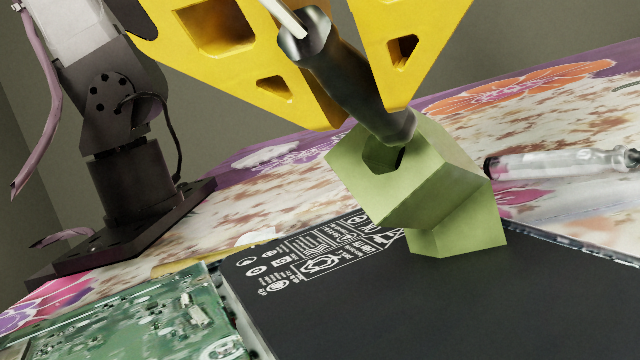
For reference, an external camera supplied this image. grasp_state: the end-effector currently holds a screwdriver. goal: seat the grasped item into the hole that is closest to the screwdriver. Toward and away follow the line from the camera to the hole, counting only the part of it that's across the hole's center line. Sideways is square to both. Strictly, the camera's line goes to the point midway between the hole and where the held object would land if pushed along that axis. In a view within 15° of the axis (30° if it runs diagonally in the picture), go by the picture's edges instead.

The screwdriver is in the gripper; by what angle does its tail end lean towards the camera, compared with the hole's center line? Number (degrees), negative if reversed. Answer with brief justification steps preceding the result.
Leading end at (398, 128)
50 mm back along its center line: (305, 33)
If it were straight, that would be at (281, 73)
The difference has a component of 5.9 px towards the camera
At about 5.42 px/mm, that's 5.9 / 5.42 = 1.1 mm
Its tail end leans asin(1.1 / 50) = 1° that way, so its leading end points away from the camera
Final answer: 1
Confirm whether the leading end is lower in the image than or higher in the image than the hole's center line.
higher
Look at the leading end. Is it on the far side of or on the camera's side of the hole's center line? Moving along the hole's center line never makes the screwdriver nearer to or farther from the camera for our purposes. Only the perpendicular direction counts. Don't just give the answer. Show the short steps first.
Leading end at (398, 128), hole at (383, 152)
Gap along the axis ≈ 9.6 mm
Pushed straight in, it lands at (412, 134)
Its miss has a component of 20.8 px towards the camera
Scale that way ≈ 3.82 px/mm
Offset = 20.8 / 3.82 = 5.4 mm
Final answer: camera's side
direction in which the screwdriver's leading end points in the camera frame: [0.40, 0.21, 0.89]
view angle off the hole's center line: 24°
